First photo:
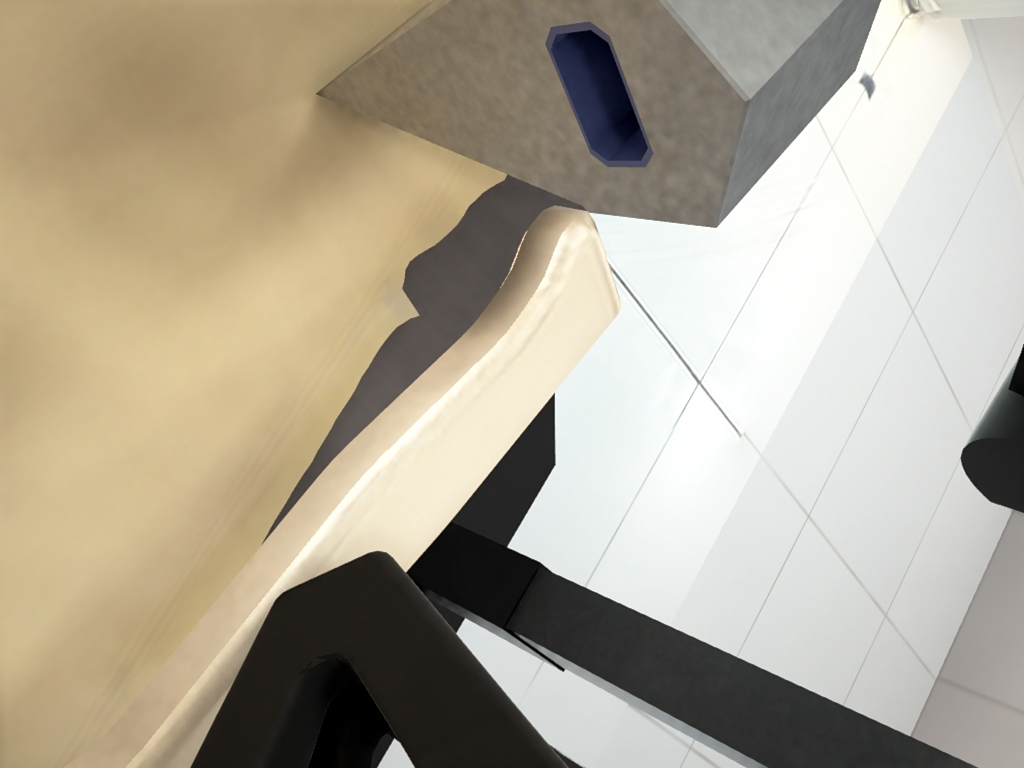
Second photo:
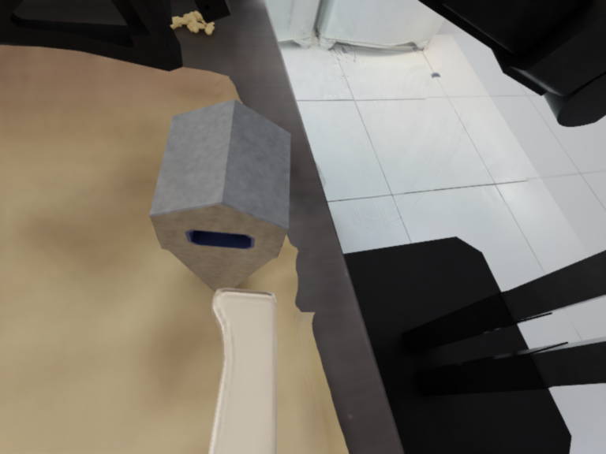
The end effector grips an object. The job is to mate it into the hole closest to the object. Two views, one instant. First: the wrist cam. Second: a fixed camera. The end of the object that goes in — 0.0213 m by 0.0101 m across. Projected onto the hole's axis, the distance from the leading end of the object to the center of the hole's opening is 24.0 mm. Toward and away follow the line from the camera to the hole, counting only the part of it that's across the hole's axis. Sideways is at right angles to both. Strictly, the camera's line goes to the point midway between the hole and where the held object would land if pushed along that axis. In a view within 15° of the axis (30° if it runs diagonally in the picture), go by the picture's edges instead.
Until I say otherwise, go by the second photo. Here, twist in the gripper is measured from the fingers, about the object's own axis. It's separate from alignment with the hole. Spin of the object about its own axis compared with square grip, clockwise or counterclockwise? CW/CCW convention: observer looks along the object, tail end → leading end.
clockwise

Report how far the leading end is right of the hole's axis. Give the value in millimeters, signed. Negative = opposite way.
+10.3

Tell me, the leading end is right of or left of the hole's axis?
right

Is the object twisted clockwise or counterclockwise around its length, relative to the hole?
clockwise

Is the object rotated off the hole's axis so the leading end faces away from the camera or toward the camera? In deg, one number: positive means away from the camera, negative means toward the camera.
+1

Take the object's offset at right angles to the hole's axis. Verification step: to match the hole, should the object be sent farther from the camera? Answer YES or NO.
YES

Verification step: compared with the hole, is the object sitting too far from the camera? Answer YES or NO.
NO

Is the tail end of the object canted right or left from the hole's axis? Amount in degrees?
right, 1°

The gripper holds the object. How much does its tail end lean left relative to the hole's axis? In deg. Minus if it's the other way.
-1

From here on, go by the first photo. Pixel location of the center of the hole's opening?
[599, 99]

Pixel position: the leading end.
[590, 253]

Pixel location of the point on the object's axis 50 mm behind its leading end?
[368, 507]

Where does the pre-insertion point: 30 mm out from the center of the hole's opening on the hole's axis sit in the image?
[479, 214]

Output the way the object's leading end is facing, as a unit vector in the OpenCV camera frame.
[0.60, -0.70, 0.40]

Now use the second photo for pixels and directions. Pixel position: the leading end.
[245, 292]

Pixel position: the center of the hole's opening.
[221, 240]

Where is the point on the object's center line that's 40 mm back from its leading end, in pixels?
[237, 431]

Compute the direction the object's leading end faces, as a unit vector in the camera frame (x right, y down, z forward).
[-0.03, -0.88, 0.48]

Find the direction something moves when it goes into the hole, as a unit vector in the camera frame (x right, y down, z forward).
[0.00, -0.89, 0.46]

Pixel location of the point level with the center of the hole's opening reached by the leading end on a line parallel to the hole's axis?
[250, 228]

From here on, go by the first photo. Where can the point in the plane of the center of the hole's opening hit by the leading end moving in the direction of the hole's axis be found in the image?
[681, 158]
